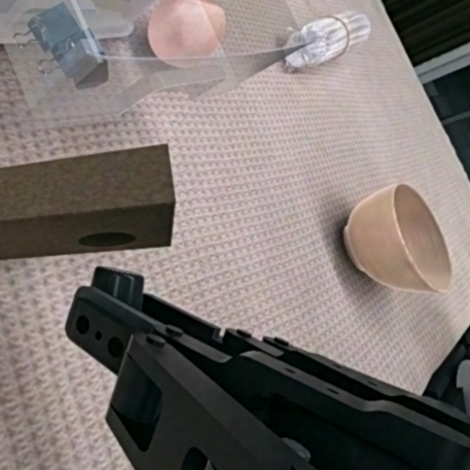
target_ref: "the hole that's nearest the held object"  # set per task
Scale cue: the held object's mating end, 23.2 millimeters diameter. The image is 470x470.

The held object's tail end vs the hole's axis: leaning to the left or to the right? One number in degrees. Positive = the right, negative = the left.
-14.9
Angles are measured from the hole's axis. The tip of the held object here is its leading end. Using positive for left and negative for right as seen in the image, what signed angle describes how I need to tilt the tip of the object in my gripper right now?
14.9°
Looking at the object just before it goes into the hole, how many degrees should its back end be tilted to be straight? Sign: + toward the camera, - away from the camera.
+14.1°
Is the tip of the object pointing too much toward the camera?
Yes
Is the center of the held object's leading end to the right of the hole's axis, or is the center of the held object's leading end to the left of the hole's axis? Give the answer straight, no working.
right
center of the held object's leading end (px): (119, 270)
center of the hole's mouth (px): (106, 240)
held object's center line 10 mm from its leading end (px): (115, 294)
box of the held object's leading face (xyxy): [95, 265, 145, 275]
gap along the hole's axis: 14.2 mm
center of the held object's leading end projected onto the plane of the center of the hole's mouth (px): (116, 237)
